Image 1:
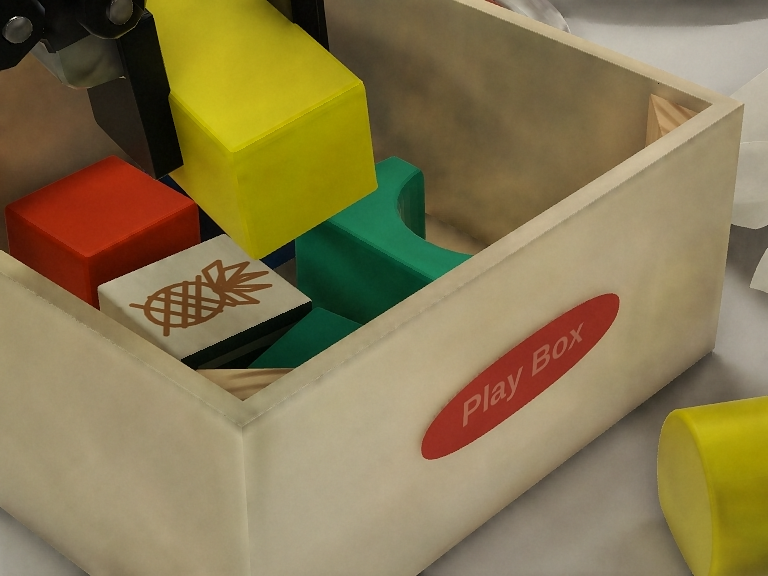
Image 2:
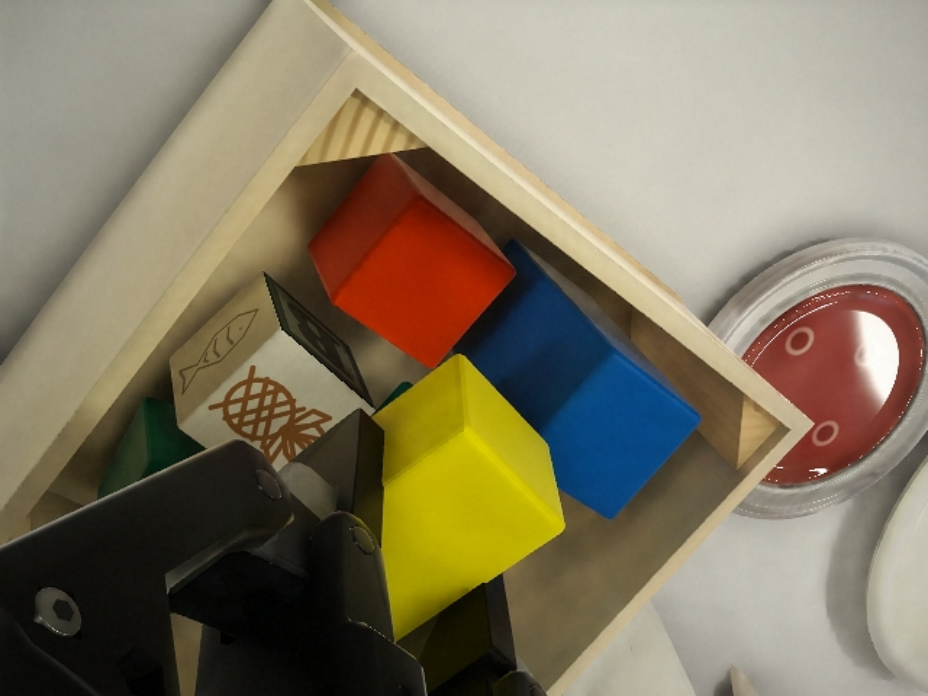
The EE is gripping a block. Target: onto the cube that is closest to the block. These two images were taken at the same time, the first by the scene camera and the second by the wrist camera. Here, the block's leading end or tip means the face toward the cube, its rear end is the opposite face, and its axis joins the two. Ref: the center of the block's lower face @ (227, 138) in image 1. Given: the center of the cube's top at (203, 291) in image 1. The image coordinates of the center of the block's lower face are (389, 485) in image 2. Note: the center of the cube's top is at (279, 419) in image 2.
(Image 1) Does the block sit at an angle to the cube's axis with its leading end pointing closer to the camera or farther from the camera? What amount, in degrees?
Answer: 14 degrees farther
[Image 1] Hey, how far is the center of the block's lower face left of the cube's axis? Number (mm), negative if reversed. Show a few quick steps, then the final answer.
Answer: Leading end at (227, 138), cube at (203, 291)
Gap along the axis ≈ 23.8 mm
Pushed straight on, it lands at (235, 241)
Its miss has a component of 35.2 px right
Scale that way ≈ 5.1 px/mm
Offset = 35.2 / 5.1 = 6.9 mm
=> -6.9
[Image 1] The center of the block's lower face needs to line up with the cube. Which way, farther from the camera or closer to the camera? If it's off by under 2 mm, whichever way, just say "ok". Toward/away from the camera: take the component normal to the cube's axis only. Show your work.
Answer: Image 1: leading end at (227, 138), cube at (203, 291)
Image 2: leading end at (389, 485), cube at (279, 419)
Let g be the gap along the axis, d the offset away from image 1's camera, and s the offset to the right in image 1
s ≈ 6.9 mm
In image 1 it looks 29.1 mm out along the axis: 0.82 g + 0.58 d - 0.01 s = 29.1
In image 2 it looks 16.6 mm across the axis (right is positive): 1.0 d - 0.02 s = 16.6
Solving: g = 23.7 mm, d = 16.7 mm
=> Closer
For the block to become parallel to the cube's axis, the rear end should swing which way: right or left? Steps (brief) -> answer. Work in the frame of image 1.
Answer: Leading end at (227, 138)
20 mm back along its center line: (214, 62)
If it were straight, that would be at (221, 46)
The difference has a component of 8.0 px left
At about 5.41 px/mm, that's 8.0 / 5.41 = 1.5 mm
Its rear end leans asin(1.5 / 20) = 4° that way, so its leading end points right
=> Right
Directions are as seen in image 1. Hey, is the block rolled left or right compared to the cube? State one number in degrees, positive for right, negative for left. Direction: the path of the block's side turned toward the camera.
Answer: 0
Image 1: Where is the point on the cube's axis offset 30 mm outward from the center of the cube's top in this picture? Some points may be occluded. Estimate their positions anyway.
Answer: (192, 158)
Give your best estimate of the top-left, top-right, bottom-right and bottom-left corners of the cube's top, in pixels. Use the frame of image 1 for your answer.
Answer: (93, 284), (226, 229), (315, 299), (178, 360)
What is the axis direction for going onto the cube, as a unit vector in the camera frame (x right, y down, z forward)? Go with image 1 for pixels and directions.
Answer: [0.01, 0.81, 0.58]
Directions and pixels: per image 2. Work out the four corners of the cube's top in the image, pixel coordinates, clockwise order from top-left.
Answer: (173, 427), (282, 326), (380, 411), (277, 504)
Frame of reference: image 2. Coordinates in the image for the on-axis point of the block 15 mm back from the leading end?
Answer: (388, 530)
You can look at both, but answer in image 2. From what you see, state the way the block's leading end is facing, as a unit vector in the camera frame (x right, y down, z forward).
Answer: [-0.06, -0.45, 0.89]
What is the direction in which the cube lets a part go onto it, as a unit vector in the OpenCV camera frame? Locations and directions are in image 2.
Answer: [-0.30, -0.46, 0.84]
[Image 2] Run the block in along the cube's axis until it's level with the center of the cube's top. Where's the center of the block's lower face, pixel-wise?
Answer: (362, 423)
